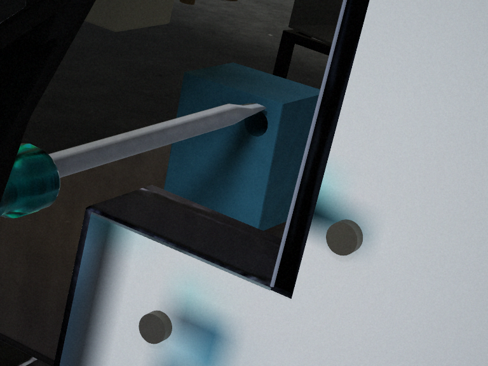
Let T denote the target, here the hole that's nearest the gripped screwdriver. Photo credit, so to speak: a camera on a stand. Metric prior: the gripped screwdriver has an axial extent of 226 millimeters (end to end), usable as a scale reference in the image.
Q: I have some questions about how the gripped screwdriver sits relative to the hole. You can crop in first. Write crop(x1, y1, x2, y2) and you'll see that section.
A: crop(200, 40, 310, 150)
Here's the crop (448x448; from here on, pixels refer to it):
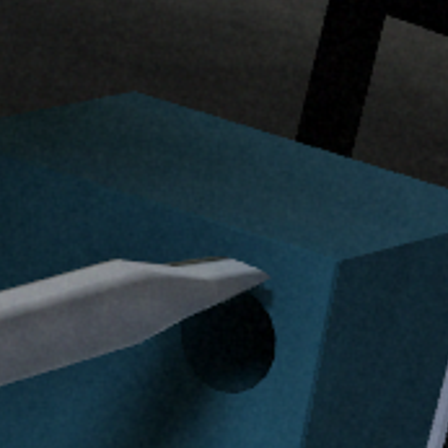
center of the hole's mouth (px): (226,338)
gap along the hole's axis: 3.1 mm
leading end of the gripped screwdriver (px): (243,267)
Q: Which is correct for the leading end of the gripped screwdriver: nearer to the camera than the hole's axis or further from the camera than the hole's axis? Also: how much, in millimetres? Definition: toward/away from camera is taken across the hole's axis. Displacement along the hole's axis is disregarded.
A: 5.4 mm nearer
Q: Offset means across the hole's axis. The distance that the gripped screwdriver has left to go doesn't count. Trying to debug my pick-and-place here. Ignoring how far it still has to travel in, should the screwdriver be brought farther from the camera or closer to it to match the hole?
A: Farther
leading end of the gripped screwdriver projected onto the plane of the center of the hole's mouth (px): (260,263)
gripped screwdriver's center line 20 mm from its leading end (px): (129,297)
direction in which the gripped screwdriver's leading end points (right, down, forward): [0.51, -0.18, 0.84]
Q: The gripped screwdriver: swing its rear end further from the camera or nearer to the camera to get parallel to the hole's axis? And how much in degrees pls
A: 0.5° nearer
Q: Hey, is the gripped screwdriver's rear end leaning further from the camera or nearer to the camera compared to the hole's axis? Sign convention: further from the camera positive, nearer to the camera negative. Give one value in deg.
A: 0.5
